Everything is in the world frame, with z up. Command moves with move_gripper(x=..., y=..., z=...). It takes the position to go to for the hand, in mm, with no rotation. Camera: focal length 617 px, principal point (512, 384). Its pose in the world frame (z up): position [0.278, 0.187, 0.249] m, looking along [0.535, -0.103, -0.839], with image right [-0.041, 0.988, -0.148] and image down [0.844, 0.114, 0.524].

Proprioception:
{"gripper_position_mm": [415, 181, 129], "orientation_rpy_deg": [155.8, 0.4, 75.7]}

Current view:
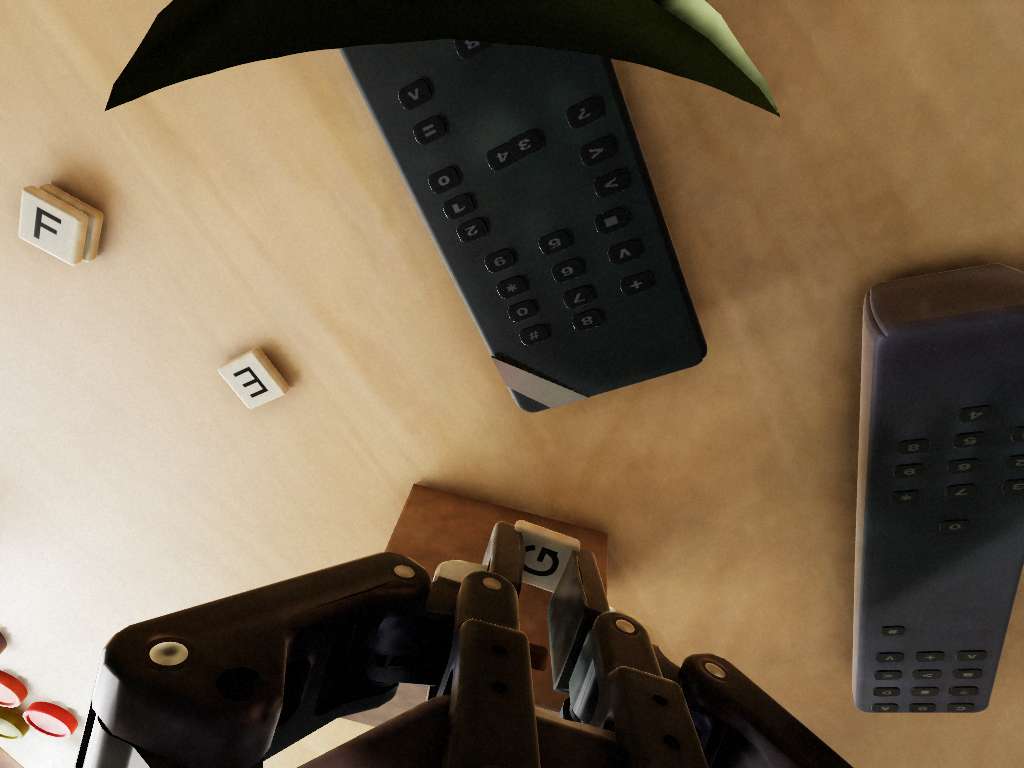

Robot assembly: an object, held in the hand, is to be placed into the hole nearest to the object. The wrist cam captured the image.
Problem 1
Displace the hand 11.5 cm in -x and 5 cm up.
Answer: move_gripper(x=300, y=181, z=179)
